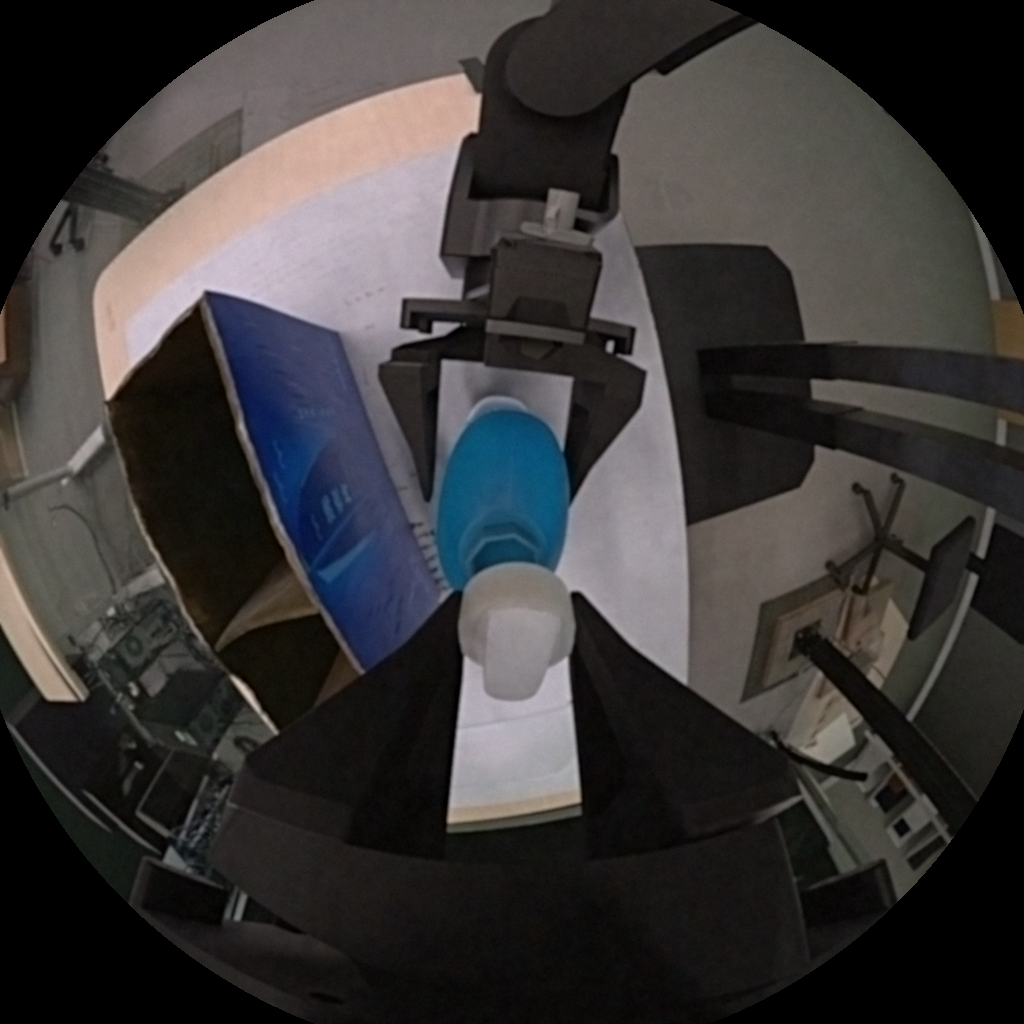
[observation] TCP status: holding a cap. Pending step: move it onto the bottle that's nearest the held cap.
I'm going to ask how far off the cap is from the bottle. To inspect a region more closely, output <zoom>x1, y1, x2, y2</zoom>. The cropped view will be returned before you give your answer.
<zoom>380, 490, 610, 720</zoom>
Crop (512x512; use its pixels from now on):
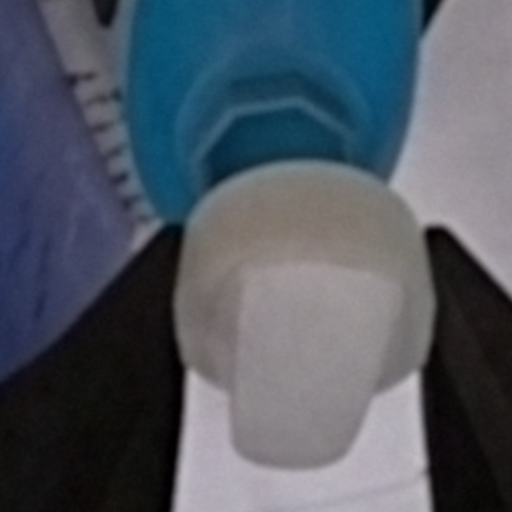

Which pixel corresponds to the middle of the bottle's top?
(278, 178)

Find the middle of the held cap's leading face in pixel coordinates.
(303, 253)

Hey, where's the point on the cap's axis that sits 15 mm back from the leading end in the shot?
(304, 341)

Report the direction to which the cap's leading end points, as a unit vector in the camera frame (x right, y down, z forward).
[0.01, -0.52, 0.86]

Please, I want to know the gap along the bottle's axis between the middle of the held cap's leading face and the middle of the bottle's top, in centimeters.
1.65 cm

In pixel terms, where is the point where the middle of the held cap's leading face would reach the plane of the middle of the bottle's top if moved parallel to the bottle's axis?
(295, 193)

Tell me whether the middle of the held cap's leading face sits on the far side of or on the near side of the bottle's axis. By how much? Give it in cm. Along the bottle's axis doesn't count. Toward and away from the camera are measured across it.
far side, 0.29 cm

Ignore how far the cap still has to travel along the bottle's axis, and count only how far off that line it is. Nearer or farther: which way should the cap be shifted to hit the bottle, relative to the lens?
Nearer

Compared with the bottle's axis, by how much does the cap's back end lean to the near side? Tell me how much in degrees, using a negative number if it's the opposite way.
-12

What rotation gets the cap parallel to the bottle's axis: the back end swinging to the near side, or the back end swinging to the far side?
near side

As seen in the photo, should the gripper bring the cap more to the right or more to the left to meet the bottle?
It should bring it more to the left.

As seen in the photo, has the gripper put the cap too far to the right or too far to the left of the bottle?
It has put it too far to the right.

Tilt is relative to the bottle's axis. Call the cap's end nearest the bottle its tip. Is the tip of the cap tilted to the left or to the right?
The tip is tilted to the right.
